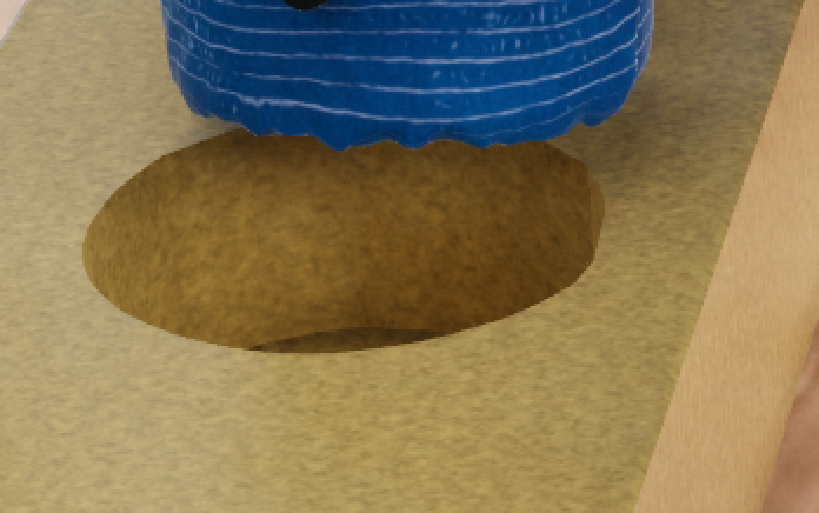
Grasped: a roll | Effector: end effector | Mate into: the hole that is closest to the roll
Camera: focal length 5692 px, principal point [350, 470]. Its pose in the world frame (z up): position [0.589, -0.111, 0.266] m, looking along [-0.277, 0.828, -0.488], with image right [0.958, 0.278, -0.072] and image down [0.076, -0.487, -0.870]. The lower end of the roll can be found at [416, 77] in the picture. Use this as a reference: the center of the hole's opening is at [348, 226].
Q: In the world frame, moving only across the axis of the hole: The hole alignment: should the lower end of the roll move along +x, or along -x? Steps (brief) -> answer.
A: Move right ≈ -7.8 mm, along [0.95, 0.31, 0.00]
Move farther from the camera ≈ -19.6 mm, along [-0.31, 0.95, 0.00]
x: -7.8 × 0.95 + -19.6 × -0.31 = -1.3 mm
Answer: -x
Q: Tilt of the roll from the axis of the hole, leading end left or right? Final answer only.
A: left
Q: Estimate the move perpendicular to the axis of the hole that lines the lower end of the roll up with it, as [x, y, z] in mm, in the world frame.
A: [-1.4, -21.0, 0.0]
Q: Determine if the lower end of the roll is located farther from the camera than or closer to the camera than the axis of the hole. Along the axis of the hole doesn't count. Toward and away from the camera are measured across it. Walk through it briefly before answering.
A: Leading end at [416, 77], hole at [348, 226]
Gap along the axis ≈ 6.0 mm
Pushed straight in, it lands at [420, 132]
Its miss has a component of 88.3 px farther from the camera
Scale that way ≈ 4.51 px/mm
Offset = 88.3 / 4.51 = 19.6 mm
Answer: farther
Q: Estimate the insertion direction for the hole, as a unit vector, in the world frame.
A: [0.00, 0.00, -1.00]
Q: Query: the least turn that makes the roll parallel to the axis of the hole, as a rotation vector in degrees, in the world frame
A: [5, 0, 0]
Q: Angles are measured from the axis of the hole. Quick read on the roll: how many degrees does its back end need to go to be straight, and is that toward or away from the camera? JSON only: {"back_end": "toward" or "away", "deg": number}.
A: {"back_end": "toward", "deg": 4}
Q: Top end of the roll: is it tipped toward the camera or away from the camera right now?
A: away
